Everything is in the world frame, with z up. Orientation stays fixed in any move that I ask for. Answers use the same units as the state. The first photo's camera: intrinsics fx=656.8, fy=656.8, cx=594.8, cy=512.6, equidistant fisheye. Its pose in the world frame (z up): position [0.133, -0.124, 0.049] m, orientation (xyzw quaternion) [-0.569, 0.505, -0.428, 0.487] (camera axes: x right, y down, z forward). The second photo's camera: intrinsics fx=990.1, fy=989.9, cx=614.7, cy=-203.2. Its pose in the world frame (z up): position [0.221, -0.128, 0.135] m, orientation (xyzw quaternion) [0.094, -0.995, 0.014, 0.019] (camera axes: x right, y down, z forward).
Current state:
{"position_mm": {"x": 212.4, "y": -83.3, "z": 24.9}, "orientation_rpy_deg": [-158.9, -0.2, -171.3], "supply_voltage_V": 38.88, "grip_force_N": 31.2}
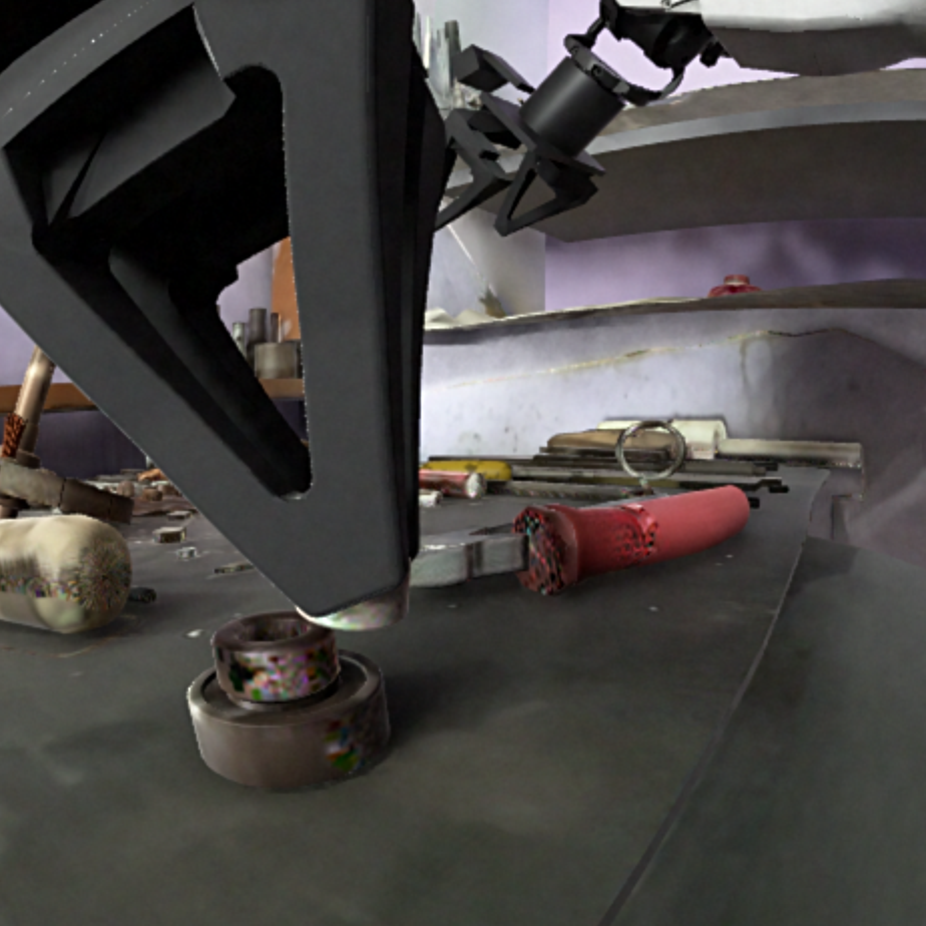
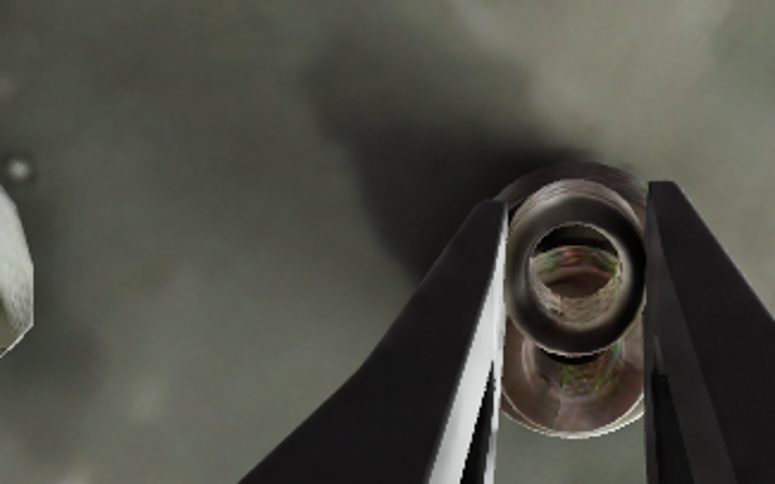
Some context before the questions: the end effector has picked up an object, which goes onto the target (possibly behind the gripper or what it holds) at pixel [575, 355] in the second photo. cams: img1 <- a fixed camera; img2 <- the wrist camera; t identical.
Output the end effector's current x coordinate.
212.4

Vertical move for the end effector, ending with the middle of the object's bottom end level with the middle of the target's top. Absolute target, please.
{"x": 212.4, "y": -83.3, "z": 22.4}

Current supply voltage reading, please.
38.88 V
